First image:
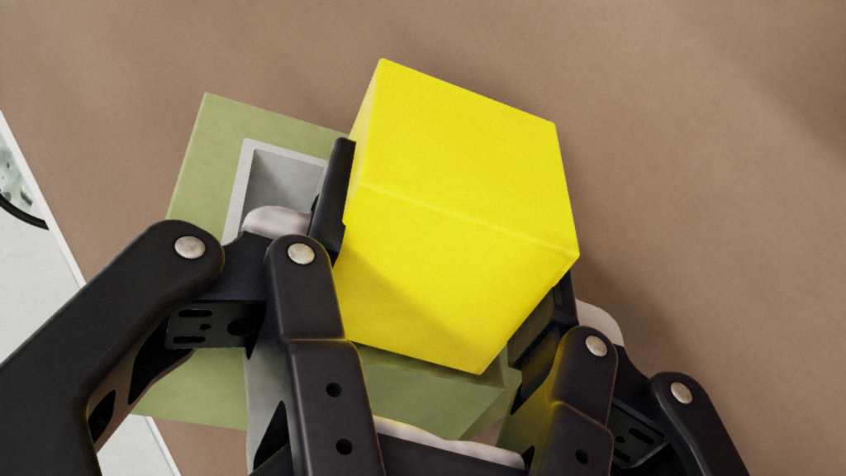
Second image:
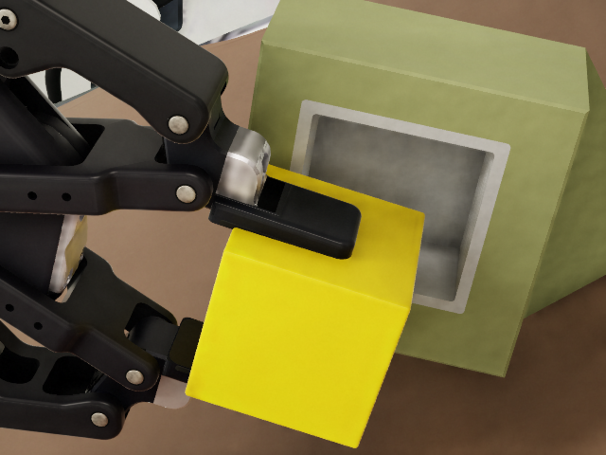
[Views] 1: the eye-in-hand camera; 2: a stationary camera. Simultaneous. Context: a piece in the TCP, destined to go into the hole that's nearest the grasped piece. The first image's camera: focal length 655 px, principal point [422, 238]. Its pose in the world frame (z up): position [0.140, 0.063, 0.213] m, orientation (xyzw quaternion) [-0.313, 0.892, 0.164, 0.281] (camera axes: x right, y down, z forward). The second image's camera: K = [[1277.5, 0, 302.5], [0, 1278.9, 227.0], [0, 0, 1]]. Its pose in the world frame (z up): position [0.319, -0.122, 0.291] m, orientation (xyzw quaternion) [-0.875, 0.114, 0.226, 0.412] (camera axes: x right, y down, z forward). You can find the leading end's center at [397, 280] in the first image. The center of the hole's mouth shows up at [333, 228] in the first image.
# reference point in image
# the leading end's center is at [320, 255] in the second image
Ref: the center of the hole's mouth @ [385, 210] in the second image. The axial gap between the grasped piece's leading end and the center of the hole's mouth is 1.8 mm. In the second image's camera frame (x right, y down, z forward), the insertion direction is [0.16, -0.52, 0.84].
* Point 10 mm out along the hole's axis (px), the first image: [344, 204]
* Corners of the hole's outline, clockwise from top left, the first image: [254, 147], [412, 191], [420, 318], [229, 277]
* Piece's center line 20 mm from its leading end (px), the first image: [425, 232]
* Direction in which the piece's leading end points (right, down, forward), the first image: [-0.38, 0.66, 0.65]
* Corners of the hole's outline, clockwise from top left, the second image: [312, 113], [495, 153], [454, 302], [285, 264]
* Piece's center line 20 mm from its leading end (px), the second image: [310, 293]
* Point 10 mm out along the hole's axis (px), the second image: [382, 229]
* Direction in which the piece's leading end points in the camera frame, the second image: [0.16, -0.50, 0.85]
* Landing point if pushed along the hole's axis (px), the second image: [321, 252]
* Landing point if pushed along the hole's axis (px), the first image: [395, 284]
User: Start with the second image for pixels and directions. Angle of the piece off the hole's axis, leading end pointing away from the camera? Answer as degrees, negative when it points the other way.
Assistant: 1
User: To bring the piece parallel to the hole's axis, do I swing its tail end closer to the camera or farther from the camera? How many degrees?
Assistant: 1° farther
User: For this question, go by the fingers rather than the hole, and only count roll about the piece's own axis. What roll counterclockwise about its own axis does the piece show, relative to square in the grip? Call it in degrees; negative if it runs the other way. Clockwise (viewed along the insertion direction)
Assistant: 1
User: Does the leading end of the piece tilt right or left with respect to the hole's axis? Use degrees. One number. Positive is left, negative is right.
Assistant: 0
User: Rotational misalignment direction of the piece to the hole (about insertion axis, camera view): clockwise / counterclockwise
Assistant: clockwise
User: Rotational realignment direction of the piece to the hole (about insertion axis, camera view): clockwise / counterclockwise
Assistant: counterclockwise
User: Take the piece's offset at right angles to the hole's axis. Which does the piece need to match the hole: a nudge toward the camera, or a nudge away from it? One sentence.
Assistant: It needs a nudge toward the camera.
